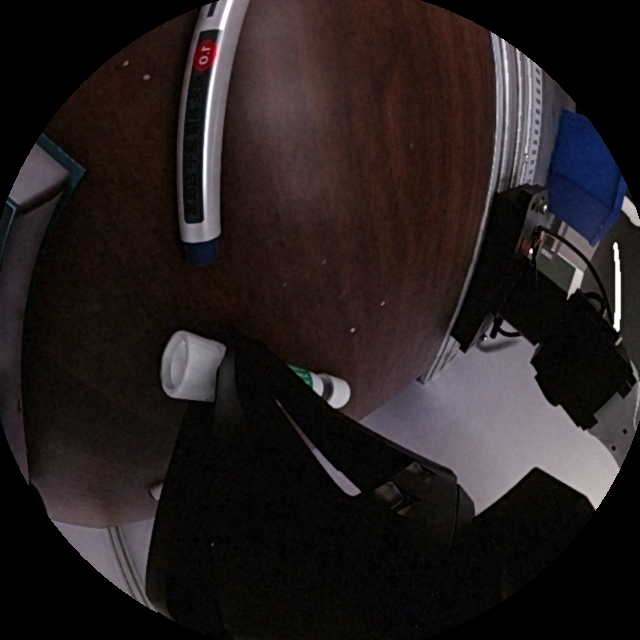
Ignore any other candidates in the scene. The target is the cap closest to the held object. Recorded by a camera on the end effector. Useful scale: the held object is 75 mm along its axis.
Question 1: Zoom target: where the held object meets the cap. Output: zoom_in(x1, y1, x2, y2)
zoom_in(260, 350, 360, 450)
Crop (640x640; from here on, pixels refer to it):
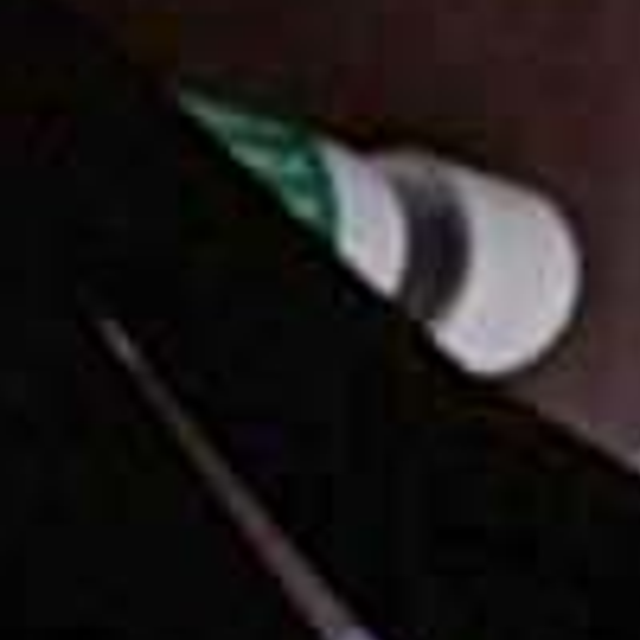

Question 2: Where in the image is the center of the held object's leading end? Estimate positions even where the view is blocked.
(328, 243)

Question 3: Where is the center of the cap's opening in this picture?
(376, 253)

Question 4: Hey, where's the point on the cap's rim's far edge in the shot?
(300, 237)

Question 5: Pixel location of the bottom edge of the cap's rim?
(357, 346)

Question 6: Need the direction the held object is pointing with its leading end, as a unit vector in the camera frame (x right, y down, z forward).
[0.47, 0.31, 0.82]

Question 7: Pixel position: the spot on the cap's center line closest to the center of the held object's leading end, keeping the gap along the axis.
(303, 238)

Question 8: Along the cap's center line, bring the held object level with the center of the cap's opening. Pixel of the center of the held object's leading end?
(400, 258)

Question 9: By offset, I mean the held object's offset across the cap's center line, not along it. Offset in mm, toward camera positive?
2 mm

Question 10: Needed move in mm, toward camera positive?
-2 mm

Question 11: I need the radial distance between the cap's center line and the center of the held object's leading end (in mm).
2 mm
